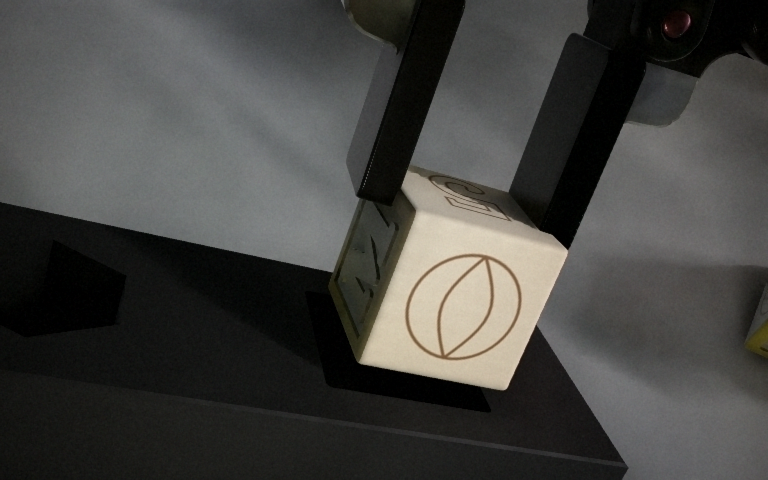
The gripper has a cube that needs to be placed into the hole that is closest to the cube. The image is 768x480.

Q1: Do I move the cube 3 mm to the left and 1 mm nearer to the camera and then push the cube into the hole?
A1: No. Tilt the cube's tail end 4 deg nearer to the camera, pivoting on its leading end. Then make that move, and slide it straight in.
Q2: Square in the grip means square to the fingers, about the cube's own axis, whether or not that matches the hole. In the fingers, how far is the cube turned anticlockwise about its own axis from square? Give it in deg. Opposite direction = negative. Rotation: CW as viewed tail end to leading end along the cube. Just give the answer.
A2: 6
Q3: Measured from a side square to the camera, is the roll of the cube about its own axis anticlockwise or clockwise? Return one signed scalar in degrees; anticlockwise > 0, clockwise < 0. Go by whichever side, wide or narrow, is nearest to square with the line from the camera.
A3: 26
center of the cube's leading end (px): [412, 338]
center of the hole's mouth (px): [393, 348]
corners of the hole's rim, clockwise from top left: [304, 290], [447, 318], [492, 413], [326, 386]
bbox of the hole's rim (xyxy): [304, 290, 492, 413]
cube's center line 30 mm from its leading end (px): [468, 200]
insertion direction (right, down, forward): [-0.34, 0.86, 0.39]
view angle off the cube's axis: 66 deg
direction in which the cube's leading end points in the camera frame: [-0.34, 0.89, 0.32]
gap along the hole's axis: 3 mm
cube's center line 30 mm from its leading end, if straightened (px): [469, 204]
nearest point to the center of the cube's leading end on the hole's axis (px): [399, 335]
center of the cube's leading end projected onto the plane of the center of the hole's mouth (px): [406, 351]
